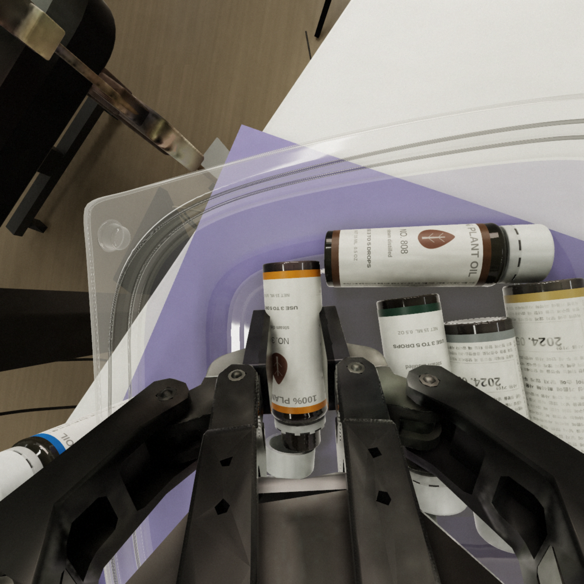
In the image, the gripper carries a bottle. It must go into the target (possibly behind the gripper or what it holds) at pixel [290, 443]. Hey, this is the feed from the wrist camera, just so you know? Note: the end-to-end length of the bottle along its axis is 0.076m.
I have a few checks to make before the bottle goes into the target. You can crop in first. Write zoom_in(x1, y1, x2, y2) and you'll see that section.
zoom_in(210, 310, 400, 500)
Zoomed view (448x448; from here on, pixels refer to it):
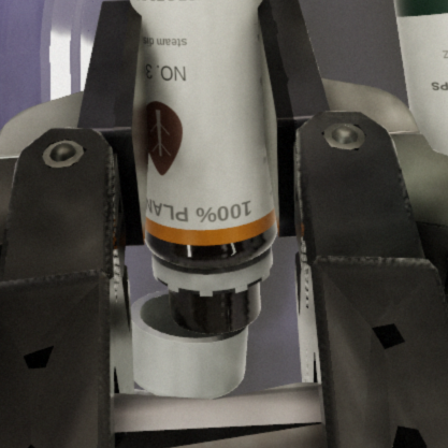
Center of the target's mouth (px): [189, 314]
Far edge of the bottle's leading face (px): [215, 288]
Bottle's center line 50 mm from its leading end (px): [199, 34]
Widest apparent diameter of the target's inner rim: 99 px
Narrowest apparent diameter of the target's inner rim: 44 px
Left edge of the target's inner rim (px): [139, 309]
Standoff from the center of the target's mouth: 1 mm
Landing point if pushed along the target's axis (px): [214, 317]
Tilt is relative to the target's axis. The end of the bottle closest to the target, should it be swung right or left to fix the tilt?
It should be swung left.
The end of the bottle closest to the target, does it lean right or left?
It leans right.
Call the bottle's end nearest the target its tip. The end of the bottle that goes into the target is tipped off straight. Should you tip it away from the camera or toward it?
toward
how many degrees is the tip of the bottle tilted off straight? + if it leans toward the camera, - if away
-4°
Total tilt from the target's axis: 8°
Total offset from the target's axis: 5 mm
